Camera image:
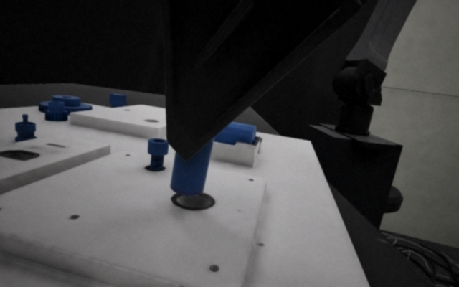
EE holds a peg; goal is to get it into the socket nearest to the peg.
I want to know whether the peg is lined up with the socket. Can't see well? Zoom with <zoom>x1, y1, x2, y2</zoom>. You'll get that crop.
<zoom>140, 140, 240, 240</zoom>
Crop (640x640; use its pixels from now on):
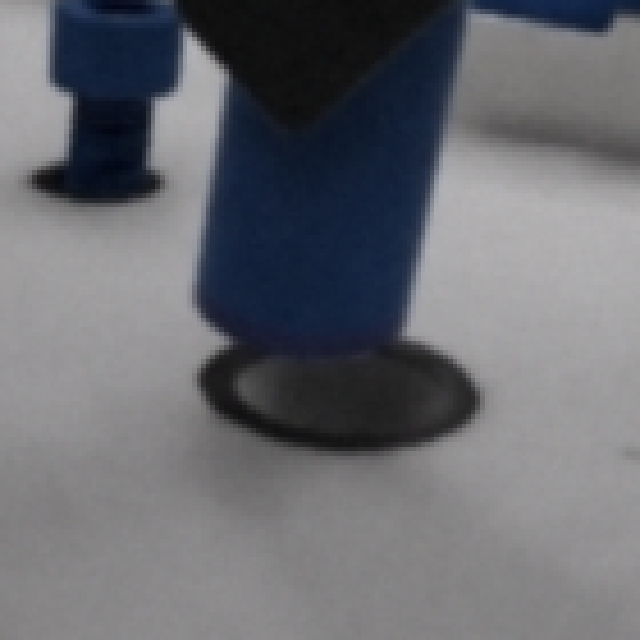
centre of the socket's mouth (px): (342, 384)
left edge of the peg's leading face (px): (192, 294)
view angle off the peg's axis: 62.0 degrees
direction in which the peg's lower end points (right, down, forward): [-0.20, 0.94, 0.29]

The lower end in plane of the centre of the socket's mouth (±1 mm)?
no
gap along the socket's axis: 9.2 mm
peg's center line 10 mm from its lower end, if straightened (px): (313, 181)

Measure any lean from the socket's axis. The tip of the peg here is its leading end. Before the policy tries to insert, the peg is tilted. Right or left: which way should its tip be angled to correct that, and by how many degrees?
Right, 3.7 degrees

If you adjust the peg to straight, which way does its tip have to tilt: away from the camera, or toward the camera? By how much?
Toward the camera, 4.5 degrees

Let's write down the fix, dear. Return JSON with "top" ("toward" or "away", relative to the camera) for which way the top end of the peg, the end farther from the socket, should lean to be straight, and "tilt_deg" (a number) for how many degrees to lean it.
{"top": "away", "tilt_deg": 4.5}

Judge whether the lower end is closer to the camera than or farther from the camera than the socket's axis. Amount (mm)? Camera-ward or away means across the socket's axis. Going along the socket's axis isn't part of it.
closer, 7.2 mm

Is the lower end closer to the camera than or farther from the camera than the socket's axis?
closer
